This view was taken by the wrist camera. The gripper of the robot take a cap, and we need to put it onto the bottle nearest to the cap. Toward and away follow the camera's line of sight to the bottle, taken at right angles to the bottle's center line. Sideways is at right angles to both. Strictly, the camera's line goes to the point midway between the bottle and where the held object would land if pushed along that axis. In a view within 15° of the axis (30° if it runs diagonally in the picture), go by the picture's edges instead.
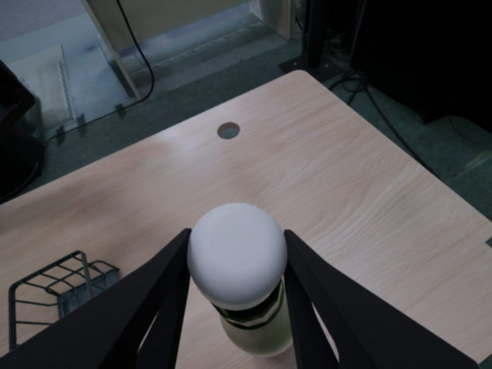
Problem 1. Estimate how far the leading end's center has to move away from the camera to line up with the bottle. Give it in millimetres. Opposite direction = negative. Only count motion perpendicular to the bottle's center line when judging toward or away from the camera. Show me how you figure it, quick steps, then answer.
Leading end at (236, 262), bottle at (243, 279)
Gap along the axis ≈ 5.2 mm
Pushed straight on, it lands at (238, 264)
Its miss has a component of 15.5 px away from the camera
Scale that way ≈ 1.99 px/mm
Offset = 15.5 / 1.99 = 7.8 mm
=> -7.8

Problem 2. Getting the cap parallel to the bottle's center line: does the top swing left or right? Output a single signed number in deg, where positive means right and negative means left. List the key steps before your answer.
Leading end at (236, 262)
30 mm back along its center line: (238, 241)
If it were straight, that would be at (225, 241)
The difference has a component of 10.9 px right
At about 2.56 px/mm, that's 10.9 / 2.56 = 4.3 mm
Its top leans asin(4.3 / 30) = 8° that way, so its leading end points left
=> -8

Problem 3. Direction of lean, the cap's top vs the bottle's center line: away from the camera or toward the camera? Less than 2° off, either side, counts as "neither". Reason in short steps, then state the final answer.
Leading end at (236, 262)
30 mm back along its center line: (238, 241)
If it were straight, that would be at (225, 241)
The difference has a component of 6.7 px toward the camera
At about 2.38 px/mm, that's 6.7 / 2.38 = 2.8 mm
Its top leans asin(2.8 / 30) = 5° that way, so its leading end points away from the camera
=> toward

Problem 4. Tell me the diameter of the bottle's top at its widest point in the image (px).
79 px

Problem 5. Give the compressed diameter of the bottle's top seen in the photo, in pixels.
74 px

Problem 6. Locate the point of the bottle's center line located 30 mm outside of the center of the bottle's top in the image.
(233, 263)

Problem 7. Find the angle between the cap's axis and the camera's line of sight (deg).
15°

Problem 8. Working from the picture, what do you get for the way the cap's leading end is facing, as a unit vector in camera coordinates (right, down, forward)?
[-0.06, 0.52, 0.85]
